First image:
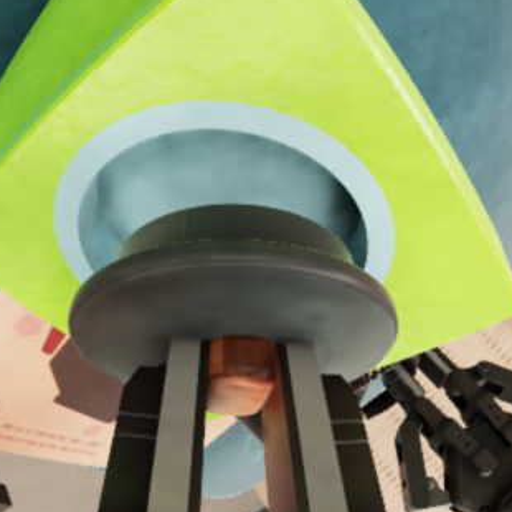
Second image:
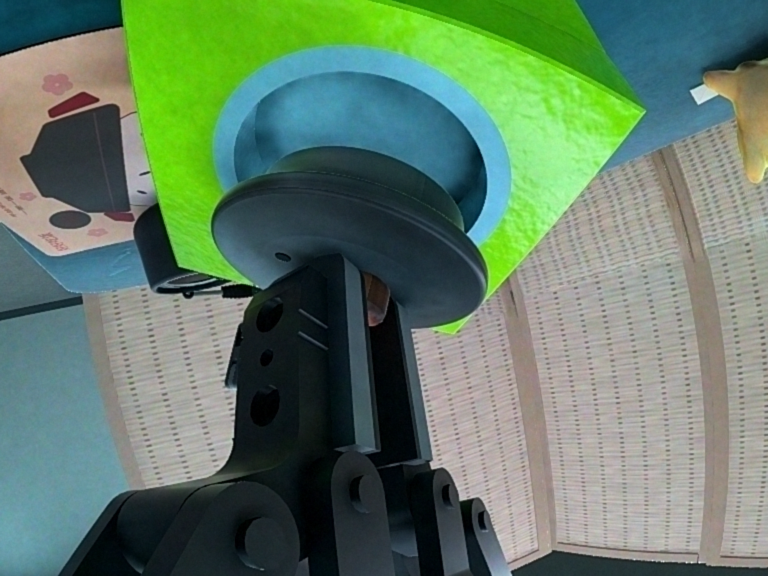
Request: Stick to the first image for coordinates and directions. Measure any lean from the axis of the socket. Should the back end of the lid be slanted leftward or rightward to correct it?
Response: It should be slanted leftward.
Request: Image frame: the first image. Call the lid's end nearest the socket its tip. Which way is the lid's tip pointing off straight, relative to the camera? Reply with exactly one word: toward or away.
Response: toward
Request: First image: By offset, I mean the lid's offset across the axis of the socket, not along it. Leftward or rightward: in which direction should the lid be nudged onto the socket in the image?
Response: Leftward
